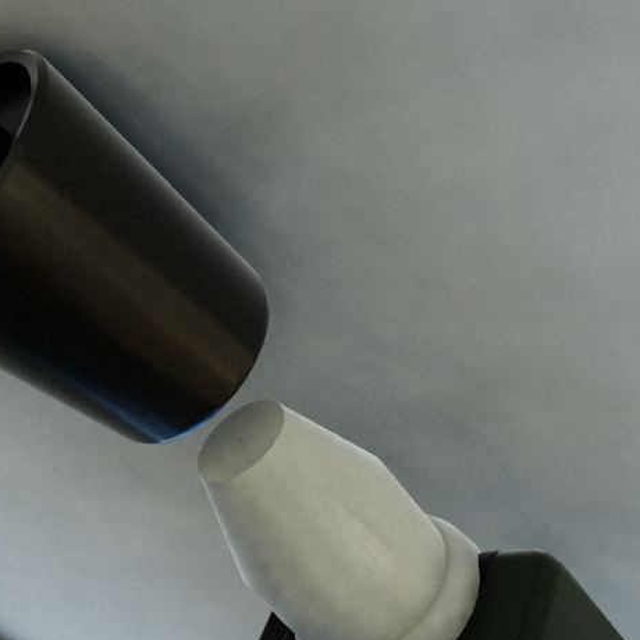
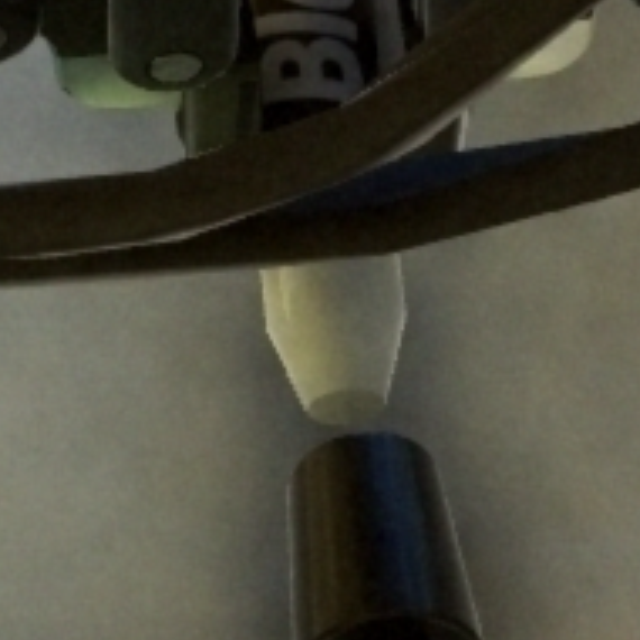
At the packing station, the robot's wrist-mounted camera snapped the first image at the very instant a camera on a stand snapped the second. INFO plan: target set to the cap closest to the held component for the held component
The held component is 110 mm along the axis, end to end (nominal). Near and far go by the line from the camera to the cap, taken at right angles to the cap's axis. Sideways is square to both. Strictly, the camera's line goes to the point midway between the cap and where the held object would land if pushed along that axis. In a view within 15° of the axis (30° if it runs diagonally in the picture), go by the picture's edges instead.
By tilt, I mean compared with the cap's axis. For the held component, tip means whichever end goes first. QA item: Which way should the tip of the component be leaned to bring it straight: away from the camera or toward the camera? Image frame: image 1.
The tip should be leaned 6° toward the camera.

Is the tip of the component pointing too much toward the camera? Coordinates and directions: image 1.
No

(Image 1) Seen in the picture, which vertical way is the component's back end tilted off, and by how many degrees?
Down, 11°

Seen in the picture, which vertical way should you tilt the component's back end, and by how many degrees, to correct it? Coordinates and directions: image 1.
Up, 11°

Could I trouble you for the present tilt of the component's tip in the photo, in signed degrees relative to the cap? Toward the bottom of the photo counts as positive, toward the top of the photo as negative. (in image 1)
-11°

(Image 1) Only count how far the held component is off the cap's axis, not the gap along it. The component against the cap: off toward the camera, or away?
toward the camera

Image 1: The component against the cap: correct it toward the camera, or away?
away

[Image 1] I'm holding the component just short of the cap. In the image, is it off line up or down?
down
